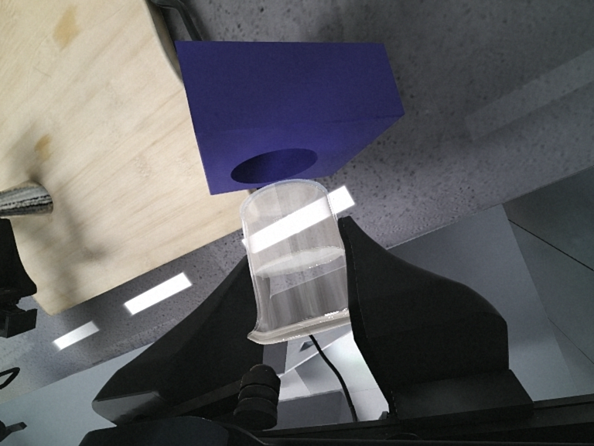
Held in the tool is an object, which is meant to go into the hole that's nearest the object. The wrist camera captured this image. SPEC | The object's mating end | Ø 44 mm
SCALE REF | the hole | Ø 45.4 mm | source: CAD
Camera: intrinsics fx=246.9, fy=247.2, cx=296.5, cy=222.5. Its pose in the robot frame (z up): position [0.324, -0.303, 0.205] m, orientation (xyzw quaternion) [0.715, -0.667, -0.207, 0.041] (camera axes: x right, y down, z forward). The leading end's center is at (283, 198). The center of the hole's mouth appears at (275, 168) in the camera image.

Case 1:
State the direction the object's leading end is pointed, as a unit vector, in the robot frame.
[0.74, 0.41, -0.54]
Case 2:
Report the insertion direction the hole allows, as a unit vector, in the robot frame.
[0.87, 0.36, -0.35]
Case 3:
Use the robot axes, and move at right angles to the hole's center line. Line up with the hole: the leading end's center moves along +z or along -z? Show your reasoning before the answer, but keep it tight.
Move right ≈ -0.3 mm, along [0.24, -0.91, -0.34]
Move farther from the camera ≈ 3.5 mm, along [-0.44, 0.22, -0.87]
z: -0.3 × -0.34 + 3.5 × -0.87 = -2.9 mm
Answer: -z
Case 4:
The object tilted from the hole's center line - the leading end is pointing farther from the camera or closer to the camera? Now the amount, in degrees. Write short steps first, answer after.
If it were straight, the object would be seen about 79° from end-on
It's seen about 65° from end-on
Its tail end leans 79 - 65 = 14° closer to the camera, so its leading end points farther from the camera
Answer: 14° farther
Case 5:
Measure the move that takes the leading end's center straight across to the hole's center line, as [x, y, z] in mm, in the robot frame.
[-1.6, 1.0, -3.0]
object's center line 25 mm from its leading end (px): (295, 246)
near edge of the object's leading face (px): (278, 178)
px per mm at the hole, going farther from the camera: 0.6
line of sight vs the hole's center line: 72°
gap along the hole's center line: 17.1 mm
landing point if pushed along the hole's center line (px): (275, 166)
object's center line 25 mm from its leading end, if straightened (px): (295, 248)
